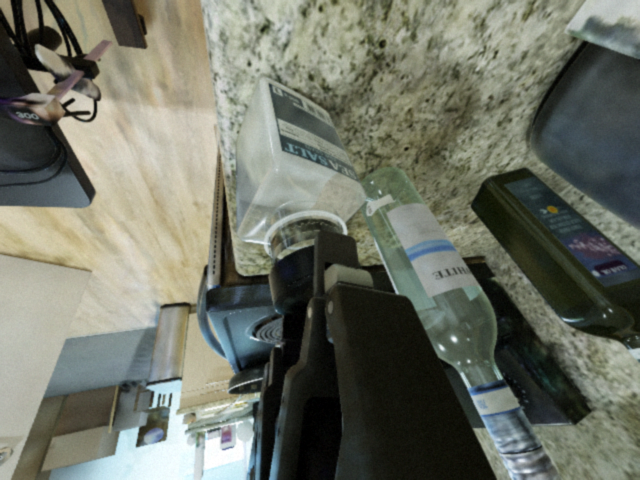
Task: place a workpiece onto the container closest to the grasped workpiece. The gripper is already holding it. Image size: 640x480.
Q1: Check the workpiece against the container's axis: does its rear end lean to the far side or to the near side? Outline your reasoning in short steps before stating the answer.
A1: If it were straight, the workpiece would be seen about 61° from end-on
It's seen about 64° from end-on
Its rear end leans 64 - 61 = 3° to the far side, so its leading end points to the near side
Answer: Far side
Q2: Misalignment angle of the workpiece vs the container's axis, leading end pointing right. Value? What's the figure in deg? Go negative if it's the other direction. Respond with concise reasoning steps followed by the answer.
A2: Leading end at (313, 268)
10 mm back along its center line: (317, 283)
If it were straight, that would be at (316, 283)
The difference has a component of 1.1 px right
At about 1.69 px/mm, that's 1.1 / 1.69 = 0.7 mm
Its rear end leans asin(0.7 / 10) = 4° that way, so its leading end points left
Answer: -4
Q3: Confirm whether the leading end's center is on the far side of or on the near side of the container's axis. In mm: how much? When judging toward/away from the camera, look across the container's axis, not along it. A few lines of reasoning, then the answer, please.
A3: Leading end at (313, 268), container at (311, 261)
Gap along the axis ≈ 5.3 mm
Pushed straight on, it lands at (311, 261)
Its miss has a component of 0.4 px to the far side
Scale that way ≈ 0.83 px/mm
Offset = 0.4 / 0.83 = 0.5 mm
Answer: 0.5 mm to the far side
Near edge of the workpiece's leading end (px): (308, 245)
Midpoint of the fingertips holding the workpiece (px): (314, 262)
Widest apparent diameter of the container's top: 78 px
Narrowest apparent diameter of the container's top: 41 px
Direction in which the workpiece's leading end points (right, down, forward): [-0.27, -0.80, 0.54]
